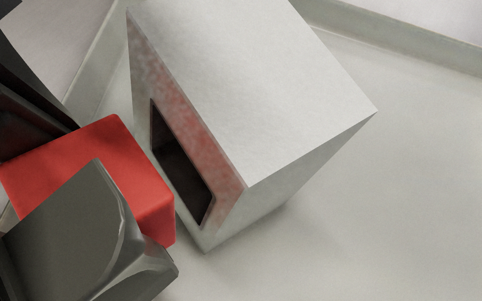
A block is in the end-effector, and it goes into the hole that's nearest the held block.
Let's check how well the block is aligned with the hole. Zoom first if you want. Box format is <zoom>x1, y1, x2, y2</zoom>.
<zoom>20, 31, 290, 301</zoom>
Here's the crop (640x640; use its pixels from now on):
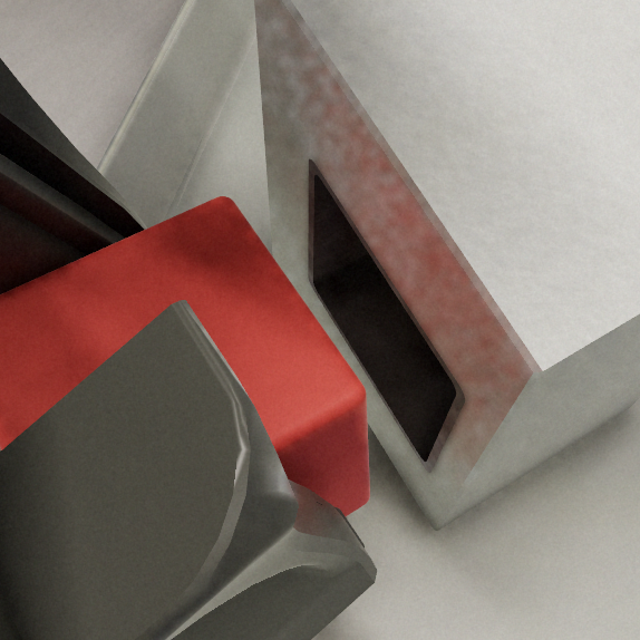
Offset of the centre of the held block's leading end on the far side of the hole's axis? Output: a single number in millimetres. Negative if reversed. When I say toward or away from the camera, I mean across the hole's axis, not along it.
-3.7
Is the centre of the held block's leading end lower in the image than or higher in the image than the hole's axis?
Higher
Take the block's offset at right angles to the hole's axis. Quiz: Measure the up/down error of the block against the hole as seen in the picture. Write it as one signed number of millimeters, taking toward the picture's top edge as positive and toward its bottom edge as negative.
+1.5 mm
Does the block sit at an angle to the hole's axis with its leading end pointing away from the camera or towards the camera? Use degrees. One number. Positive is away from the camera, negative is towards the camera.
1
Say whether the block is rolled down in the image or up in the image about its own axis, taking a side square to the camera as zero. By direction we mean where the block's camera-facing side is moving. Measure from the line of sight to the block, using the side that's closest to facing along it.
Up
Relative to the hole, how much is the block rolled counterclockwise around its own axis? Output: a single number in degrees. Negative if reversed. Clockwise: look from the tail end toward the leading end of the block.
9
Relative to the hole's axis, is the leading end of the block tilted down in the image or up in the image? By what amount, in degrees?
Up, 1°
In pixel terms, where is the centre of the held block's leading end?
(305, 354)
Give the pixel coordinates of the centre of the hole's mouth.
(374, 330)
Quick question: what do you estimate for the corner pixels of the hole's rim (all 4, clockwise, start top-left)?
(314, 169), (458, 390), (425, 464), (313, 285)
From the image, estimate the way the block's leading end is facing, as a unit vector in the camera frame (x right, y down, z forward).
[0.80, -0.45, 0.40]
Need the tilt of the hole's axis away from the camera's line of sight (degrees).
76°
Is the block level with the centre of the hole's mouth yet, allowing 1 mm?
No
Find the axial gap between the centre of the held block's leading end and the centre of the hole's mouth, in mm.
11.3 mm
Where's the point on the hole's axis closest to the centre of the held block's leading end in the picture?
(307, 365)
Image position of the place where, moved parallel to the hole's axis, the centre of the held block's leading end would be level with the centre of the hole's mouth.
(375, 318)
